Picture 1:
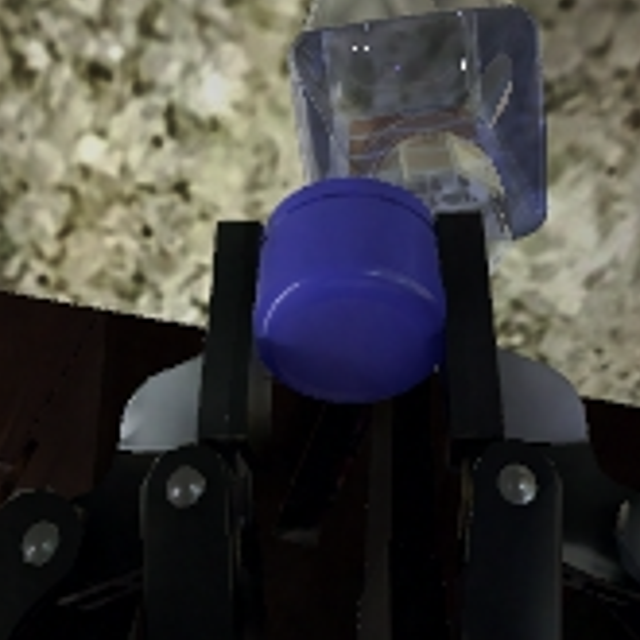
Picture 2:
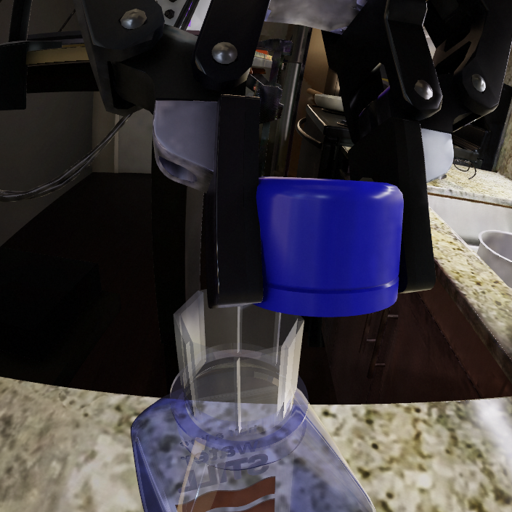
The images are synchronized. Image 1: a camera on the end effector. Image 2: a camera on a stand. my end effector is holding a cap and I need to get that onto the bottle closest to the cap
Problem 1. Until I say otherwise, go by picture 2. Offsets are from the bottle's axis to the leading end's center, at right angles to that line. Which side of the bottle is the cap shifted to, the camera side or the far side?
The far side, 4.9 mm.

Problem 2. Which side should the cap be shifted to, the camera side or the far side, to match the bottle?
The camera side, 4.9 mm.

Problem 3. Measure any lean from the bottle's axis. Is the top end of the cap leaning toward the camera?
No

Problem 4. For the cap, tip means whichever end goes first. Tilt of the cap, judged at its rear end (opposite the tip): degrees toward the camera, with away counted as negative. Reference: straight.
-15°

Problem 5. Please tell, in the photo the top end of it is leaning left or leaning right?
left

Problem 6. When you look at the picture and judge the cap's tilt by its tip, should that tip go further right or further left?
The tip should go further left.

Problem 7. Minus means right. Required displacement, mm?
15.8 mm

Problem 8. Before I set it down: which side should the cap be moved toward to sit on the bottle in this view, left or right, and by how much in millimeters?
Left, 15.8 millimeters

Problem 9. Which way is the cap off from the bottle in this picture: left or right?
right
